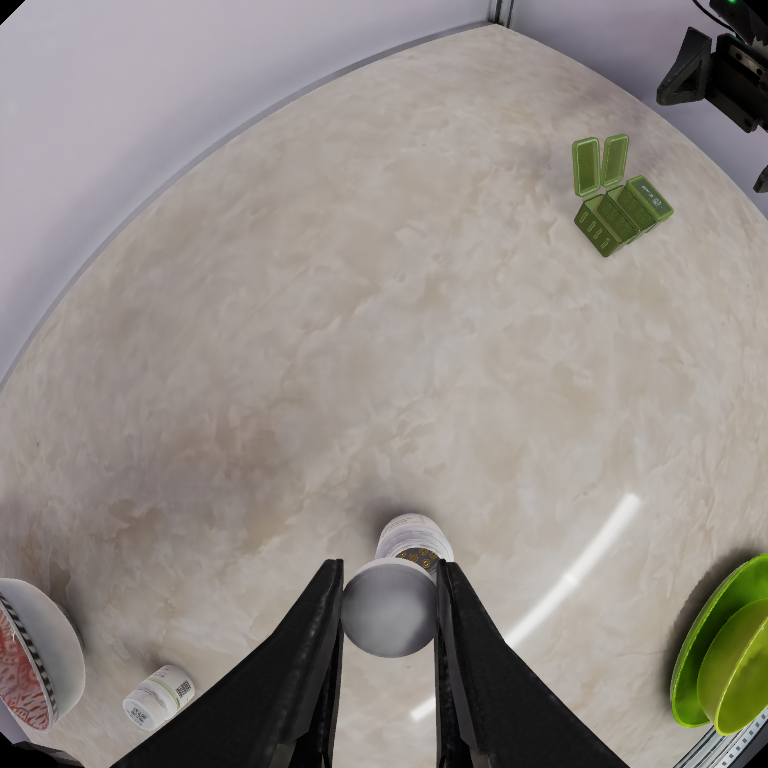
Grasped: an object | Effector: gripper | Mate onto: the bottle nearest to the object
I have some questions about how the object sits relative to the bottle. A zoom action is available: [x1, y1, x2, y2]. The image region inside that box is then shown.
[310, 490, 490, 670]
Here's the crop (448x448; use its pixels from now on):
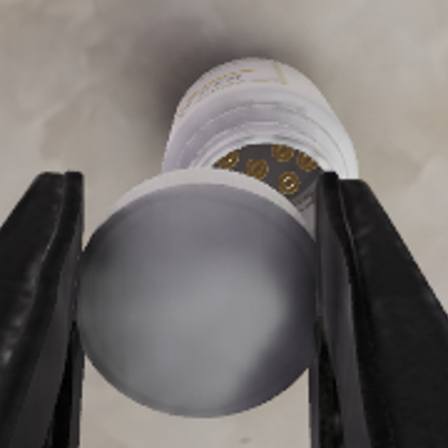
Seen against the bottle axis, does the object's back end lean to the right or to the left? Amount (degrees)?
Right, 1°
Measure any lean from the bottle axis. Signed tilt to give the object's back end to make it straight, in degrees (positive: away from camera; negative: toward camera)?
+7°
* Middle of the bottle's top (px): (264, 210)
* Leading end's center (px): (202, 278)
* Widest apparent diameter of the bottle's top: 160 px
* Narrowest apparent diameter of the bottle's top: 144 px
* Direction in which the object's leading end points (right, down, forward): [0.03, 0.34, 0.94]
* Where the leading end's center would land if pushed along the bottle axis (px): (206, 209)
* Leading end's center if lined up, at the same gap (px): (276, 278)
